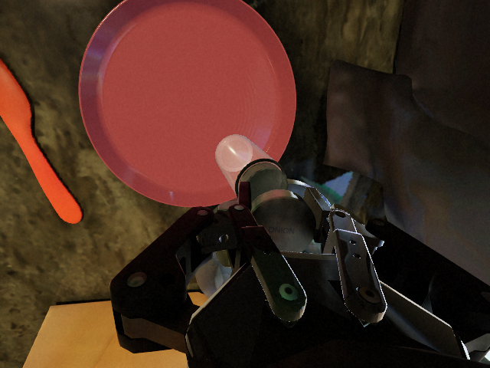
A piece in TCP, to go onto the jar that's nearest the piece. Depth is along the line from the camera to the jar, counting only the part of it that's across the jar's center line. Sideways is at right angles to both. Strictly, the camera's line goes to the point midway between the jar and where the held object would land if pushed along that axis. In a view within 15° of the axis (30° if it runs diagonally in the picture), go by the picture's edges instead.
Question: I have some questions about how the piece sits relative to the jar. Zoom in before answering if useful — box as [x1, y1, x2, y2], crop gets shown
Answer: [210, 120, 340, 250]
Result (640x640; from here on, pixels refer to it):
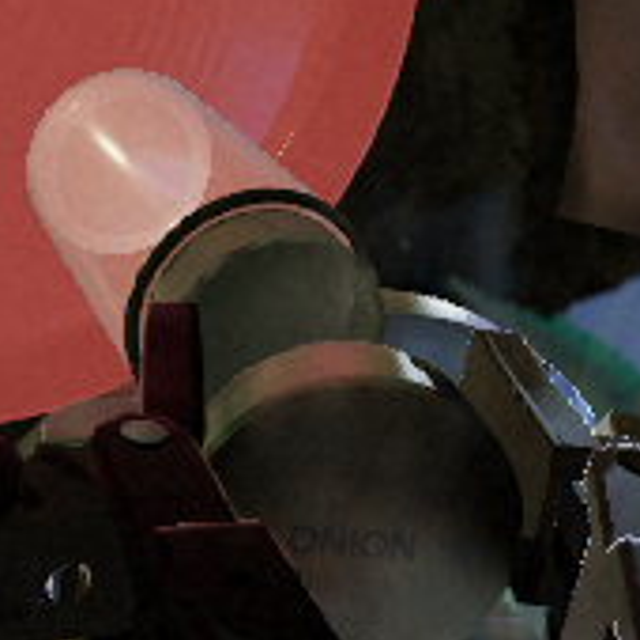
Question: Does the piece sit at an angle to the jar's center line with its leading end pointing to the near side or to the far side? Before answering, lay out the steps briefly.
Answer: Leading end at (334, 493)
10 mm back along its center line: (347, 530)
If it were straight, that would be at (368, 537)
The difference has a component of 15.9 px to the near side
At about 5.72 px/mm, that's 15.9 / 5.72 = 2.8 mm
Its back end leans asin(2.8 / 10) = 16° that way, so its leading end points to the far side
Final answer: Far side
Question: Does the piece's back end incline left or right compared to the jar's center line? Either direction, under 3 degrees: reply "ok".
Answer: Left
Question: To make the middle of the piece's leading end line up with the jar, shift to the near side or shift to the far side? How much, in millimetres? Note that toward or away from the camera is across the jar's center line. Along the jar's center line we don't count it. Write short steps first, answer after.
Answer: Leading end at (334, 493), jar at (277, 344)
Gap along the axis ≈ 29.6 mm
Pushed straight on, it lands at (252, 388)
Its miss has a component of 18.5 px to the far side
Scale that way ≈ 5.22 px/mm
Offset = 18.5 / 5.22 = 3.5 mm
Final answer: Near side, 3.5 mm
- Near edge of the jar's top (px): (211, 262)
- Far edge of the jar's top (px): (335, 417)
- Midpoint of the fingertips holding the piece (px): (317, 375)
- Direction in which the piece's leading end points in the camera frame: [-0.03, -0.31, 0.95]
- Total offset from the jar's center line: 8.1 mm
